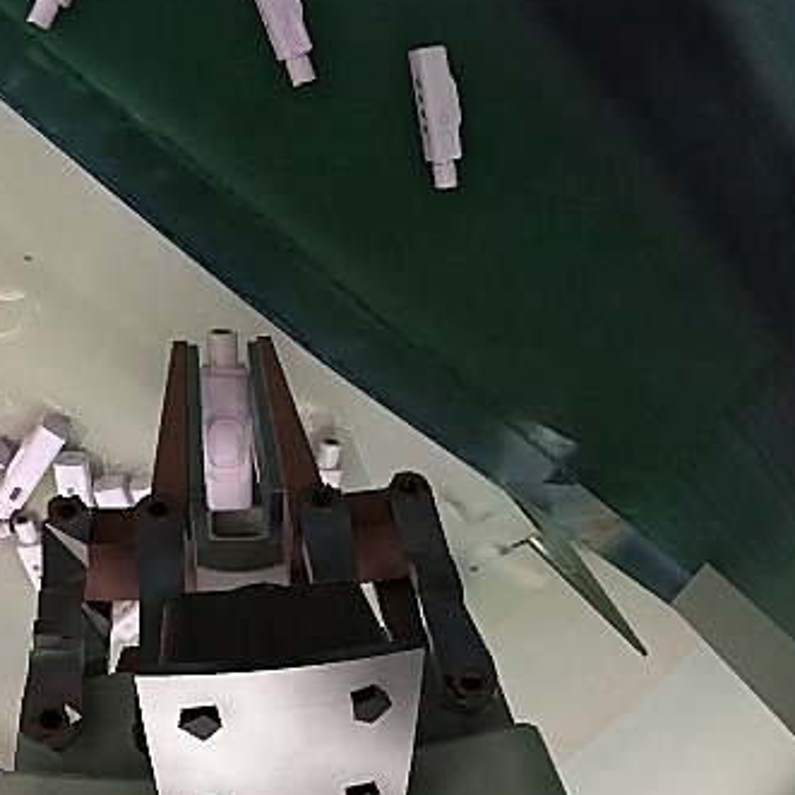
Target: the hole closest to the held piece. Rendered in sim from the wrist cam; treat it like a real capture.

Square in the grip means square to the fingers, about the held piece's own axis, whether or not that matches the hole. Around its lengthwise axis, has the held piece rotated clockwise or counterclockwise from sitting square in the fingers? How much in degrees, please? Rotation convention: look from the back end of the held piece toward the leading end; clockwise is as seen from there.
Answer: clockwise, 2.7°
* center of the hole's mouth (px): [237, 522]
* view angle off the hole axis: 53.6°
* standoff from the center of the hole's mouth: 4.7 mm
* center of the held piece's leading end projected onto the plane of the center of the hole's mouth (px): [230, 512]
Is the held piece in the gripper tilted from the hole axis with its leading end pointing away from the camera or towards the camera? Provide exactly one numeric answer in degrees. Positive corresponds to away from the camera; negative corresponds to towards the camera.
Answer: -2.3
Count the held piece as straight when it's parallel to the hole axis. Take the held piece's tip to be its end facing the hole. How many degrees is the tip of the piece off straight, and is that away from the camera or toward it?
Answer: 2.3°, toward the camera
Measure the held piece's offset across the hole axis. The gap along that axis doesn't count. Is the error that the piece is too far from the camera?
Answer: Yes
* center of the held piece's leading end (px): [230, 501]
